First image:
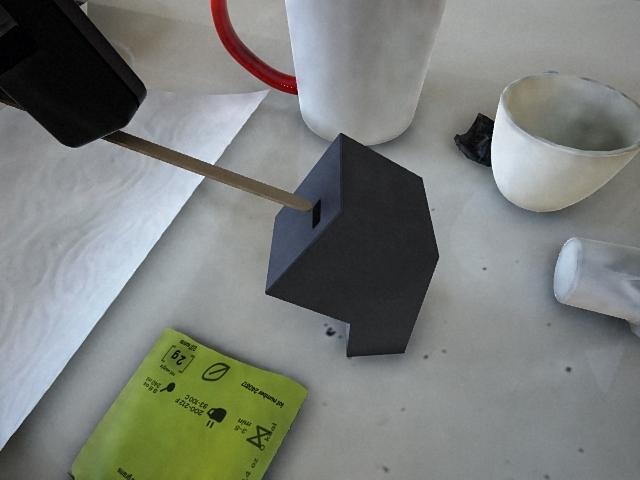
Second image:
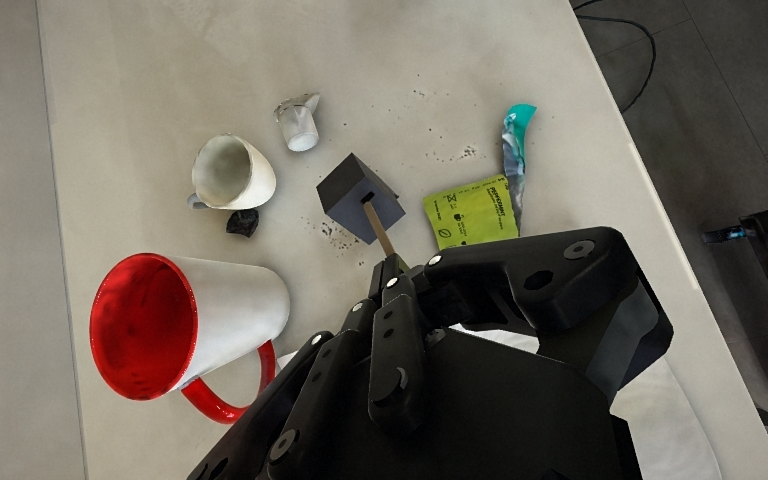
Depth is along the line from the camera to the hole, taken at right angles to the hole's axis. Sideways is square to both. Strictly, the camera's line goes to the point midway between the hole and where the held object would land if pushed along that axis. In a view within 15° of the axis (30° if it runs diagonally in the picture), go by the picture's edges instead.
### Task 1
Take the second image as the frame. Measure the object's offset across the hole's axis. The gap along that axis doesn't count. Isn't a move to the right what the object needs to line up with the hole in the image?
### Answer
Yes

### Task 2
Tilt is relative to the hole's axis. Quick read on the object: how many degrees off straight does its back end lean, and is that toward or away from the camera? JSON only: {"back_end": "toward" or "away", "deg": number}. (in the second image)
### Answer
{"back_end": "away", "deg": 10}

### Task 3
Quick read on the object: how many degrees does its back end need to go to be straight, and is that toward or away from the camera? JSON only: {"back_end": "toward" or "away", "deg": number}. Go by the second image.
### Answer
{"back_end": "toward", "deg": 10}

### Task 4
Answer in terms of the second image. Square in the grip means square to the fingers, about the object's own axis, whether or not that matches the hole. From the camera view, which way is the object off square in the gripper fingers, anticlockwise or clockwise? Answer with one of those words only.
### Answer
anticlockwise

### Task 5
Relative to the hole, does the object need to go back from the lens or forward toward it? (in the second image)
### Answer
Forward toward the lens, 2 mm.

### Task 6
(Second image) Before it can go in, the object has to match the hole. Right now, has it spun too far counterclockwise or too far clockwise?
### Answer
counterclockwise

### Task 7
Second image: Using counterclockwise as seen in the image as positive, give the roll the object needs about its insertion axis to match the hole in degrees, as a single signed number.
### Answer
-8

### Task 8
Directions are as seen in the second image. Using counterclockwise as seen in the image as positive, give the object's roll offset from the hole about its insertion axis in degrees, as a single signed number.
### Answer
8
